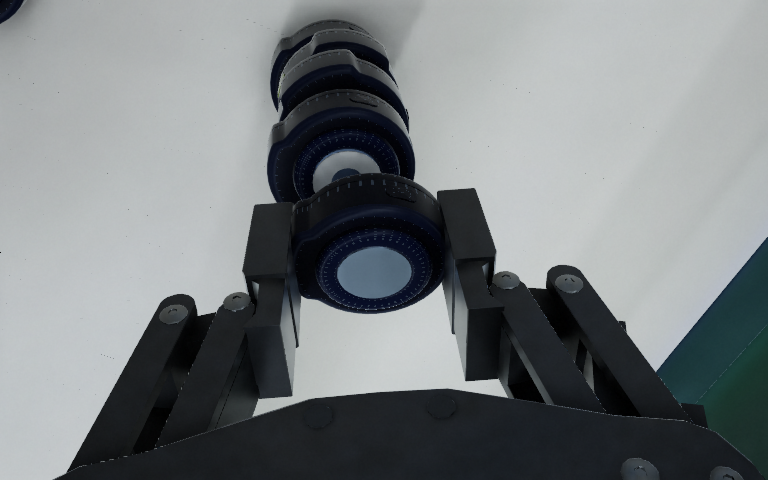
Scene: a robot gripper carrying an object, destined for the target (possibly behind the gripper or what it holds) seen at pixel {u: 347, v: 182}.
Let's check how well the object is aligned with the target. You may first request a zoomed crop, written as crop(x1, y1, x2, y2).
crop(280, 140, 490, 350)
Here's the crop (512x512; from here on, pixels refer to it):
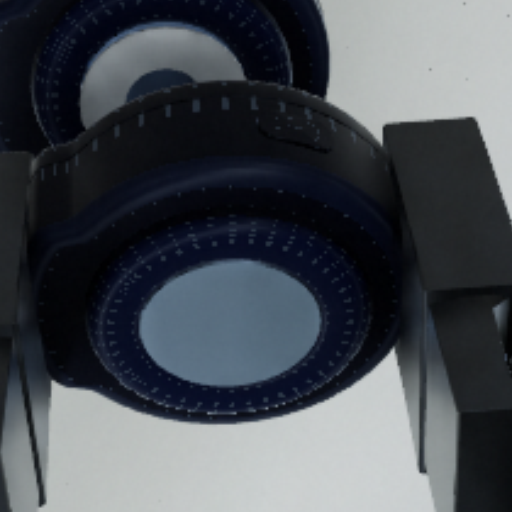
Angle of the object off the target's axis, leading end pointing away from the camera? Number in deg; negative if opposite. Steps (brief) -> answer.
If it were straight, the object would be seen about 35° from end-on
It's seen about 44° from end-on
Its tail end leans 44 - 35 = 9° away from the camera, so its leading end points toward the camera
=> -9
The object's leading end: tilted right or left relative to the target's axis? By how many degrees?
Right, 4°
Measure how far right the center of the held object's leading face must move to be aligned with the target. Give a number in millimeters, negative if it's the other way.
-2.3
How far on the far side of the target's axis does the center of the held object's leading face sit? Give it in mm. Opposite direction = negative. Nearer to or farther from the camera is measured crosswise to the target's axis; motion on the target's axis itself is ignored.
5.2
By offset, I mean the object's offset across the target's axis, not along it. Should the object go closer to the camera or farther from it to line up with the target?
Closer
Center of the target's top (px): (164, 104)
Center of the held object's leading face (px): (210, 217)
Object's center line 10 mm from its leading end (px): (217, 307)
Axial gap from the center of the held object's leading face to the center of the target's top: 10.0 mm
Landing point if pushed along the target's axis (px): (199, 151)
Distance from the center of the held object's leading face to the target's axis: 5.6 mm
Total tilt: 9°
